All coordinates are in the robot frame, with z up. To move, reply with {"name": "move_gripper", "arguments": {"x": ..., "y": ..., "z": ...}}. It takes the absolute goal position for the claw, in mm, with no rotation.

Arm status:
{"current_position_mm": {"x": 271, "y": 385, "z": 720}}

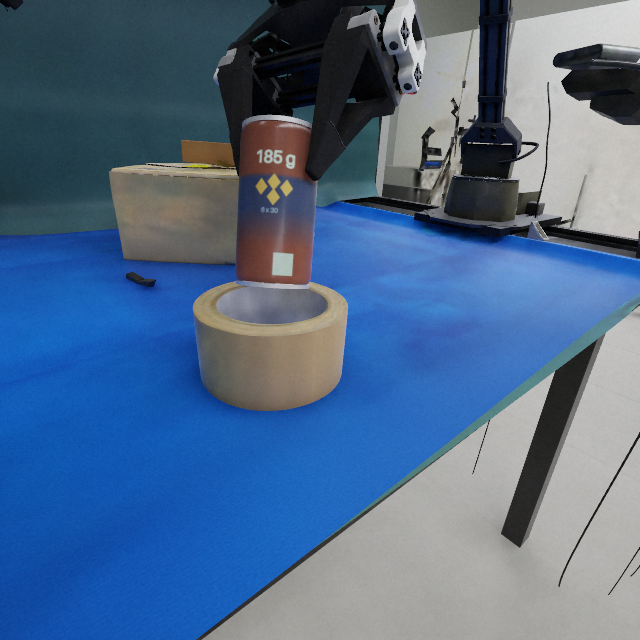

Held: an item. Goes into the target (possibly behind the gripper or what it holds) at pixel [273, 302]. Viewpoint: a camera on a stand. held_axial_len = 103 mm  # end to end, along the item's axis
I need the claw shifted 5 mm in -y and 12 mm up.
{"name": "move_gripper", "arguments": {"x": 271, "y": 380, "z": 732}}
